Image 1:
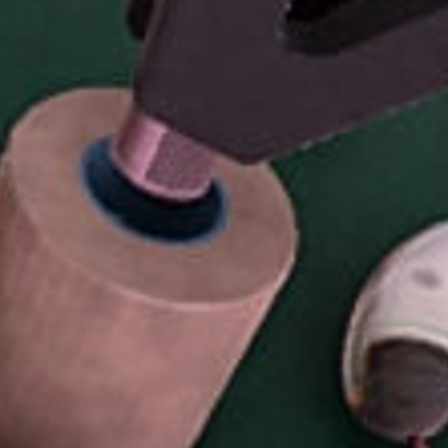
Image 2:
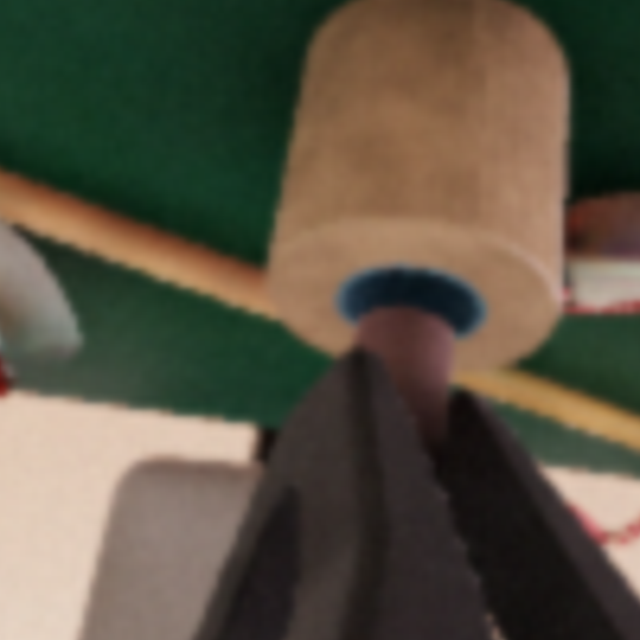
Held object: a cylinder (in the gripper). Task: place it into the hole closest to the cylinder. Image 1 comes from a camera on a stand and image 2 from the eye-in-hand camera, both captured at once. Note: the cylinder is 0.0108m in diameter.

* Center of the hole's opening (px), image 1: [154, 187]
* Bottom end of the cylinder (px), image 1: [157, 167]
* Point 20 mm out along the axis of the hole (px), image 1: [221, 38]
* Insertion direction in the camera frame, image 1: [-0.28, 0.78, 0.56]
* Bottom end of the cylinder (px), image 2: [405, 331]
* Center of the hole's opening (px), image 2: [410, 307]
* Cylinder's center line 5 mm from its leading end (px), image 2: [399, 370]
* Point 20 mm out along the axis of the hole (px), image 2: [391, 481]
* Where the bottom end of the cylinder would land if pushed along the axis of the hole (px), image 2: [408, 309]
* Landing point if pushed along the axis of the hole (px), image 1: [149, 186]

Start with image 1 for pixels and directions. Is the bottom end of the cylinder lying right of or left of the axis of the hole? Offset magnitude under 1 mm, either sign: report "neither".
neither

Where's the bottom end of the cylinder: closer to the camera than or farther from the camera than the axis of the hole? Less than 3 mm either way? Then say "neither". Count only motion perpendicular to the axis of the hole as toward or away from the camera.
neither

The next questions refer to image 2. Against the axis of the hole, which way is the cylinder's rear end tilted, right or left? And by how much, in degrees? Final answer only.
Left, 2°

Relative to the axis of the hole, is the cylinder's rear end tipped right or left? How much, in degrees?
Left, 2°

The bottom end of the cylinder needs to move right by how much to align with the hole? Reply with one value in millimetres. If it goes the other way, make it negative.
0.2
